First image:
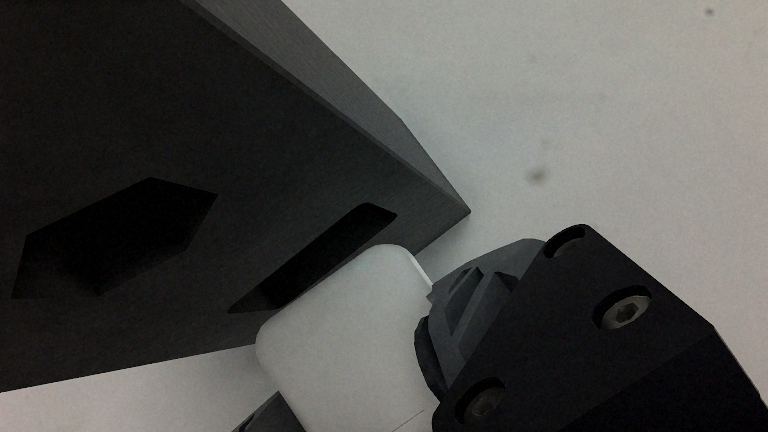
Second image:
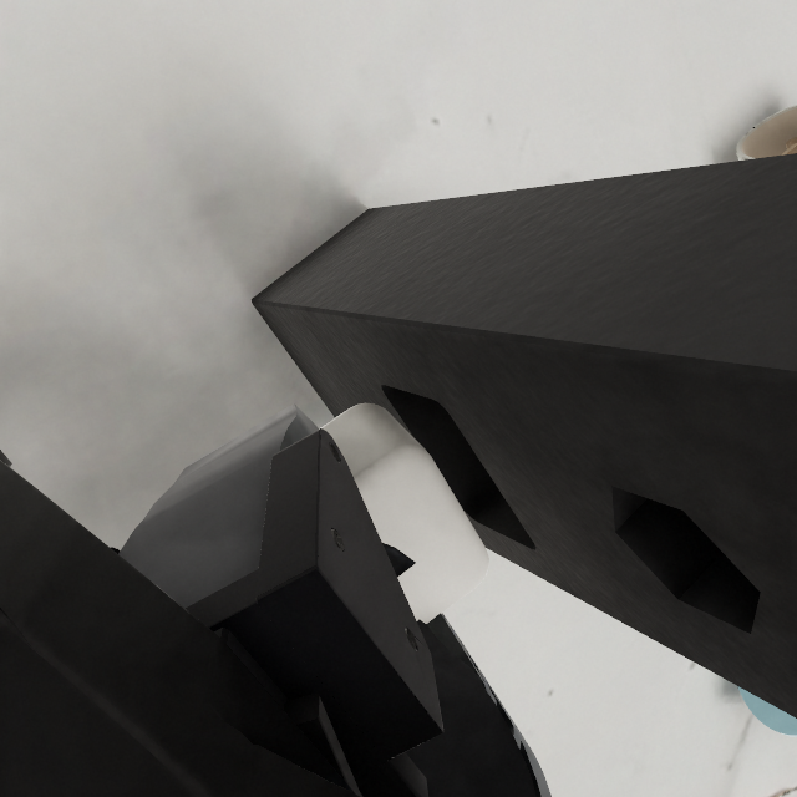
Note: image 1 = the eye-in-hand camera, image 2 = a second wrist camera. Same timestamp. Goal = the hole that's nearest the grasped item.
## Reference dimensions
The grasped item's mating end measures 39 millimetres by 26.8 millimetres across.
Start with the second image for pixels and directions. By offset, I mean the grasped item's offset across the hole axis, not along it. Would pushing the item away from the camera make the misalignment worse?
No

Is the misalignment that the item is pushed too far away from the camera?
No

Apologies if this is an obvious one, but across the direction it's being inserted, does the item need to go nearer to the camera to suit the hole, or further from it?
further

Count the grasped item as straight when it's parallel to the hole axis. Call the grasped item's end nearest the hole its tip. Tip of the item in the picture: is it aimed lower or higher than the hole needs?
lower

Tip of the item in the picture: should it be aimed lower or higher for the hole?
higher

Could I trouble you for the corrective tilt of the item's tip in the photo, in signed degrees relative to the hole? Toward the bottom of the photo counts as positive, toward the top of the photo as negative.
-7°

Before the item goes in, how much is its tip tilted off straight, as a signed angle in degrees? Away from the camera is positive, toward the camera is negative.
-8°
